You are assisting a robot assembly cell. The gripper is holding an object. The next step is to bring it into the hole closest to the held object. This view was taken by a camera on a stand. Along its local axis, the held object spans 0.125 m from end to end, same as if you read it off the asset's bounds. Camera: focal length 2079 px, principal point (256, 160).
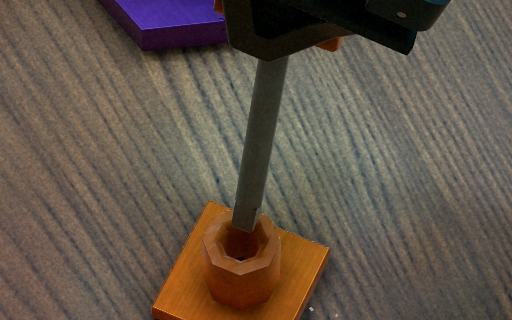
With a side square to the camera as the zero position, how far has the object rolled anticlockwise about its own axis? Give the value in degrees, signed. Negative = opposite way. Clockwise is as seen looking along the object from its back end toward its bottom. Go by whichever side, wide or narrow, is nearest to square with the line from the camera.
-11

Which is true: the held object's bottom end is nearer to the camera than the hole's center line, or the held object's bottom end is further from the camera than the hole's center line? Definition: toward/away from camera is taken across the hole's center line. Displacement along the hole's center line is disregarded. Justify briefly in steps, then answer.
Bottom at (244, 224), hole at (241, 240)
Gap along the axis ≈ 9.5 mm
Pushed straight in, it lands at (244, 237)
Its miss has a component of 3.1 px further from the camera
Scale that way ≈ 2.48 px/mm
Offset = 3.1 / 2.48 = 1.2 mm
Answer: Further

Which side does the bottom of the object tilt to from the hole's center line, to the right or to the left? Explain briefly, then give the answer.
Bottom at (244, 224)
50 mm back along its center line: (259, 140)
If it were straight, that would be at (245, 150)
The difference has a component of 14.3 px to the right
At about 3.03 px/mm, that's 14.3 / 3.03 = 4.7 mm
Its back end leans asin(4.7 / 50) = 5° that way, so its bottom points to the left
Answer: Left

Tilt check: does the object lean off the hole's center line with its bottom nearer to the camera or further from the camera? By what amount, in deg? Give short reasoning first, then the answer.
If it were straight, the object would be seen about 29° from end-on
It's seen about 34° from end-on
Its back end leans 34 - 29 = 5° further from the camera, so its bottom points nearer to the camera
Answer: Nearer, 5 degrees

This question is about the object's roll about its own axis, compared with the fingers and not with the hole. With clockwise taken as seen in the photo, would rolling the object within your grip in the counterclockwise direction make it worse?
No

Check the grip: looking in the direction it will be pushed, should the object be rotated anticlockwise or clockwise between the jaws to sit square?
It should be rotated anticlockwise between the jaws.

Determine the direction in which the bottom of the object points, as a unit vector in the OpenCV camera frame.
[-0.10, 0.58, 0.81]

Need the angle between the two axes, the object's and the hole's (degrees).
7 degrees
